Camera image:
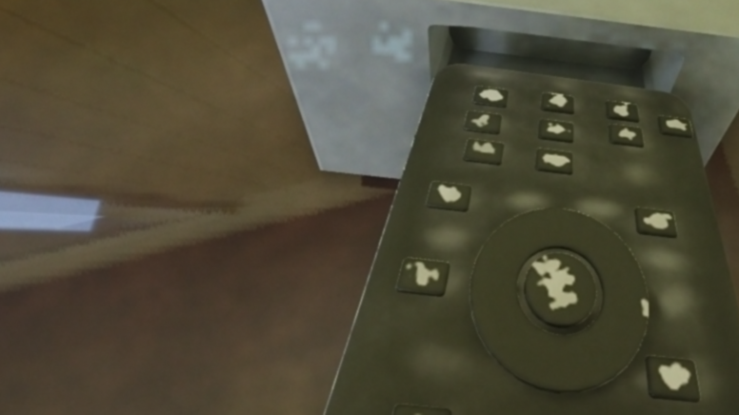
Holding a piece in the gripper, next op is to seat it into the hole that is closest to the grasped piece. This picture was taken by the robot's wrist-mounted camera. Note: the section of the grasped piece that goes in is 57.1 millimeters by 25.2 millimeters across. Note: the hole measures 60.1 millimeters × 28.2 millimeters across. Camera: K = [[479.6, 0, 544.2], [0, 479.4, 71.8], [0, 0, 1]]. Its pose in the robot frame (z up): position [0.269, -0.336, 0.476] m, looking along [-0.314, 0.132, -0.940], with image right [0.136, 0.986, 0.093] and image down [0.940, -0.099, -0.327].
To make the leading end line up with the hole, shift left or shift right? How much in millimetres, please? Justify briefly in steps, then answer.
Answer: Leading end at (557, 110), hole at (550, 81)
Gap along the axis ≈ 7.4 mm
Pushed straight in, it lands at (558, 88)
Its miss has a component of 7.5 px right
Scale that way ≈ 3.99 px/mm
Offset = 7.5 / 3.99 = 1.9 mm
Answer: Left, 1.9 mm
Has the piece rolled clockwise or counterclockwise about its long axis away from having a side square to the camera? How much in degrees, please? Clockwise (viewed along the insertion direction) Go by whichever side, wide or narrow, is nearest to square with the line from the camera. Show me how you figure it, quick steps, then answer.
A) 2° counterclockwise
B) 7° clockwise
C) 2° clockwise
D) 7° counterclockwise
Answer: Across its leading end, its midline runs from (447, 95) to (664, 124)
Square to the camera, that would run from (448, 105) to (667, 114)
So it's rolled about 7° clockwise
Answer: B
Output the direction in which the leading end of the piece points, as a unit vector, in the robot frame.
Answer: [-0.86, 0.21, -0.47]
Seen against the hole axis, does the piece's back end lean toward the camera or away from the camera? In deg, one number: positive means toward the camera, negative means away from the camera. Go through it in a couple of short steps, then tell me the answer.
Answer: If it were straight, the piece would be seen about 48° from end-on
It's seen about 47° from end-on
Its back end leans 48 - 47 = 1° toward the camera, so its leading end points away from the camera
Answer: 1
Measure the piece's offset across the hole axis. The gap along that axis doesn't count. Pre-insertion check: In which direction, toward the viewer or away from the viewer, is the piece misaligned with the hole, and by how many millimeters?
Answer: Away from the viewer, 2.4 mm
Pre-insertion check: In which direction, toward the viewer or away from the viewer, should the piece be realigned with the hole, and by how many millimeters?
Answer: Toward the viewer, 2.4 mm
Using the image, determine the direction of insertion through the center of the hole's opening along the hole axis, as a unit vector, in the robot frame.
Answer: [-0.87, 0.21, -0.46]
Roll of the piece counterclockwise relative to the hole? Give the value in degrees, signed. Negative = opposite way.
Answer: -1
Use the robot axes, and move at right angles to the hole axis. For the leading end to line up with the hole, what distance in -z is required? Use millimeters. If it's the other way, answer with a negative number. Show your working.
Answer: Move right ≈ -1.9 mm, along [0.19, 0.98, 0.10]
Move away from the camera ≈ -2.4 mm, along [0.47, 0.00, -0.89]
z: -1.9 × 0.1 + -2.4 × -0.89 = 1.9 mm
Answer: -1.9
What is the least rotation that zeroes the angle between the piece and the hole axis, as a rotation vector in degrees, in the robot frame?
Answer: [0, 1, 0]
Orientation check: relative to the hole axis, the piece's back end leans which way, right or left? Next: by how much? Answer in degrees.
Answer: 0°
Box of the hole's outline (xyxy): [427, 21, 687, 130]
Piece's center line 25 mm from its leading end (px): (553, 199)
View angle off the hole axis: 44°
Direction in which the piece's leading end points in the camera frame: [0.05, -0.67, 0.74]
